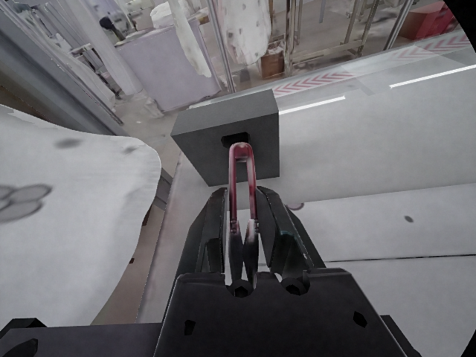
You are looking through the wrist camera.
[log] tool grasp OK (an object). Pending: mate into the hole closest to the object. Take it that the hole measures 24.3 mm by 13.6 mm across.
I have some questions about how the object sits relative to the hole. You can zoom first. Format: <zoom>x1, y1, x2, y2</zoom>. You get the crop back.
<zoom>170, 100, 300, 230</zoom>
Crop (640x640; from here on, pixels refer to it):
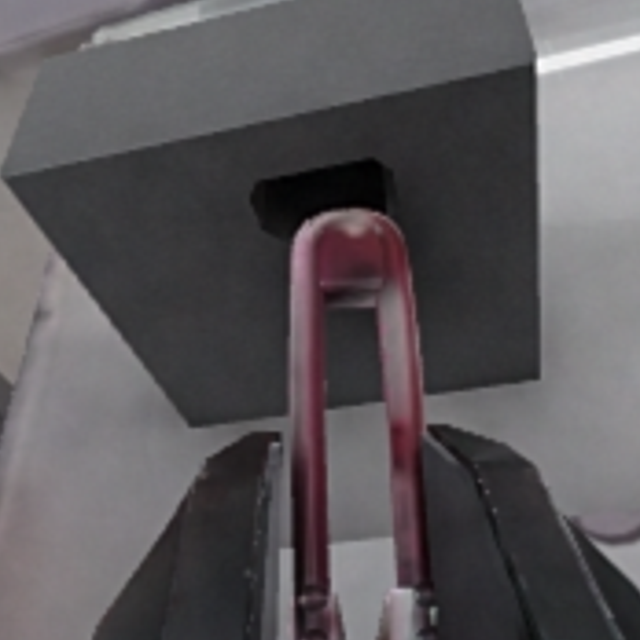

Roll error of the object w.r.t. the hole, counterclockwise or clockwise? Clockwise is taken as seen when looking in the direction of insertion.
Clockwise

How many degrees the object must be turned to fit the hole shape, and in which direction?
13° counterclockwise

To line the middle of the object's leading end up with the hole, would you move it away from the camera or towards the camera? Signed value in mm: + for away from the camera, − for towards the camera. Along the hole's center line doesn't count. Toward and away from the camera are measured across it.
-2.6

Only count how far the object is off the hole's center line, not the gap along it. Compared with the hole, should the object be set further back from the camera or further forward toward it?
Further forward

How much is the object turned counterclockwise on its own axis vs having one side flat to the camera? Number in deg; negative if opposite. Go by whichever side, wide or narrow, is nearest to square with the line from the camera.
-3

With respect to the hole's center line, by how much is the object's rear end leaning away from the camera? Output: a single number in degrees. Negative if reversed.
+11

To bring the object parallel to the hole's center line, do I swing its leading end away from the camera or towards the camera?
Away
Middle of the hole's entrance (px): x=324, y=201
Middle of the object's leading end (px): x=348, y=217
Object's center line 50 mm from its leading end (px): x=359, y=503
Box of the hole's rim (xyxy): [248, 157, 399, 240]
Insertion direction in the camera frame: [-0.01, -0.82, 0.58]
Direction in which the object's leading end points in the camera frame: [-0.02, -0.91, 0.41]
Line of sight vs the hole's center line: 40 deg
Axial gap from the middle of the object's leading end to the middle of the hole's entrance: 1.3 mm
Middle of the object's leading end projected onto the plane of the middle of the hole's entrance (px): x=348, y=212
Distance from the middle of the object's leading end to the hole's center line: 4.7 mm
